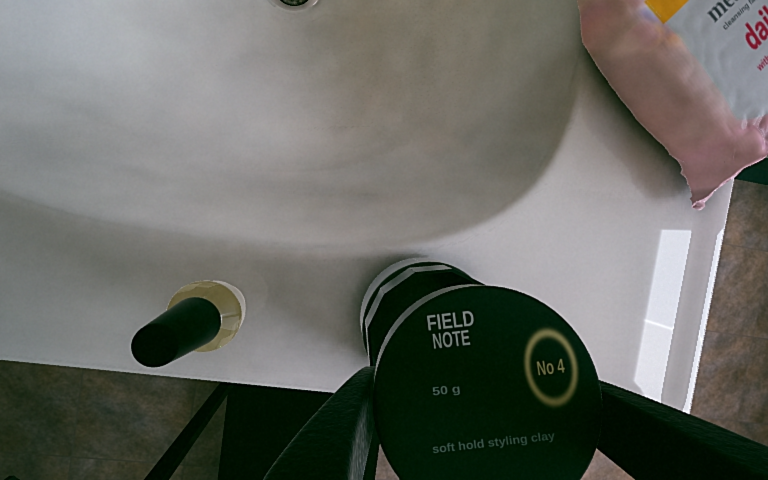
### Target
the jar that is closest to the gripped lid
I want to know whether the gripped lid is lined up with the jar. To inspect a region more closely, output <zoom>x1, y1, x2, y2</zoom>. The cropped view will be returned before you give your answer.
<zoom>290, 110, 660, 480</zoom>
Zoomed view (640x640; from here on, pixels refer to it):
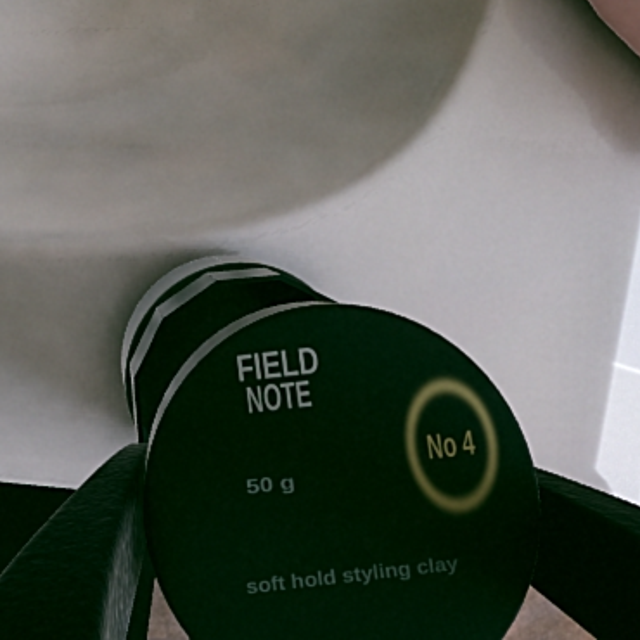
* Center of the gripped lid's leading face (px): (315, 472)
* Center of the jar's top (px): (256, 398)
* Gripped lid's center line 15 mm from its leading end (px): (335, 496)
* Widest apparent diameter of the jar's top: 250 px
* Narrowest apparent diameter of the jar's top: 235 px
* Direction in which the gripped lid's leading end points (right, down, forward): [0.00, 0.11, 0.99]
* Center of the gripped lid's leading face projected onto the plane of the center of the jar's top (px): (274, 421)
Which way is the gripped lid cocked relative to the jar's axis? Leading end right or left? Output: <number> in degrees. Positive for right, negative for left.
+6.5
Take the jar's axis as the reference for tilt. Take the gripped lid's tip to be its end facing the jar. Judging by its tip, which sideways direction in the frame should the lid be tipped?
Left
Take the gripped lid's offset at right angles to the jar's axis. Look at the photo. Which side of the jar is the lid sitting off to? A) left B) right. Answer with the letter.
B
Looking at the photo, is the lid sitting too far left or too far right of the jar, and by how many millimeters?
Too far right, 4.9 mm
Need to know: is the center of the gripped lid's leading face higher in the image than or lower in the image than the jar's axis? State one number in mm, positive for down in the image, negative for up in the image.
+6.2
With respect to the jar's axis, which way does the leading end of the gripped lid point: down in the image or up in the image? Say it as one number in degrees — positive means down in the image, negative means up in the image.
+9.0
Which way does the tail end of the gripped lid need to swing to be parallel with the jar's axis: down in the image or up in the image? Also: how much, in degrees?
Down, 9.0°
